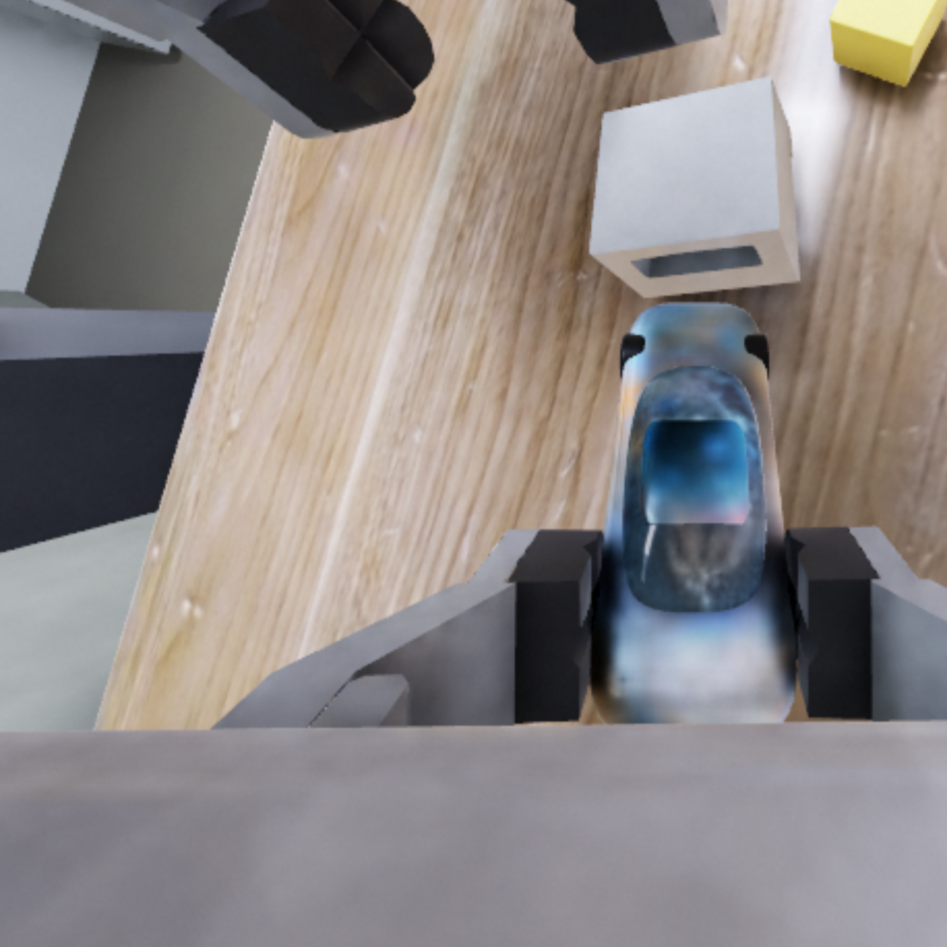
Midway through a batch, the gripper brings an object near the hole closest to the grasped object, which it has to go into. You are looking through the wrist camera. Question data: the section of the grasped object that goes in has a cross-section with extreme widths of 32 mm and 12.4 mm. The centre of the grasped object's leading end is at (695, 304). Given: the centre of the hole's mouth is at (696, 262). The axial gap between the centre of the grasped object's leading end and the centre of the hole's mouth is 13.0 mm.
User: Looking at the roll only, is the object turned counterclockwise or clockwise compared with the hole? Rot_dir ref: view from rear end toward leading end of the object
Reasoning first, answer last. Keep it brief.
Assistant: Across its leading end, its midline runs from (652, 304) to (737, 304)
Matched to the hole, that would run from (655, 312) to (736, 295)
So it's rolled about 18° clockwise
Final answer: Clockwise
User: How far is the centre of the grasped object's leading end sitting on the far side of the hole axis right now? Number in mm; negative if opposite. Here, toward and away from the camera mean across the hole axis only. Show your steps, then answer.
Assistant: Leading end at (695, 304), hole at (696, 262)
Gap along the axis ≈ 13.0 mm
Pushed straight in, it lands at (695, 255)
Its miss has a component of 7.2 px toward the camera
Scale that way ≈ 1.61 px/mm
Offset = 7.2 / 1.61 = 4.5 mm
Final answer: -4.5
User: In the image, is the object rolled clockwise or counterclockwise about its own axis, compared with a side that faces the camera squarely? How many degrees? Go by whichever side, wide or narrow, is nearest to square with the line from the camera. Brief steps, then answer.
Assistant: Across its leading end, its midline runs from (652, 304) to (737, 304)
Square to the camera, that would run from (652, 304) to (737, 304)
So it's rolled about 0°
Final answer: 0°
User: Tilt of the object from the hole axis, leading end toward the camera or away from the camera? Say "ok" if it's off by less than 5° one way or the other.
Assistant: Away
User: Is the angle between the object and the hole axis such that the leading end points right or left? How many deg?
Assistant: 0°
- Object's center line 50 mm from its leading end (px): (694, 526)
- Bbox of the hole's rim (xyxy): [627, 243, 764, 278]
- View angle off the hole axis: 66°
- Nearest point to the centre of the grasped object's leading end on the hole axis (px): (695, 310)
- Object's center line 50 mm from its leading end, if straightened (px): (692, 537)
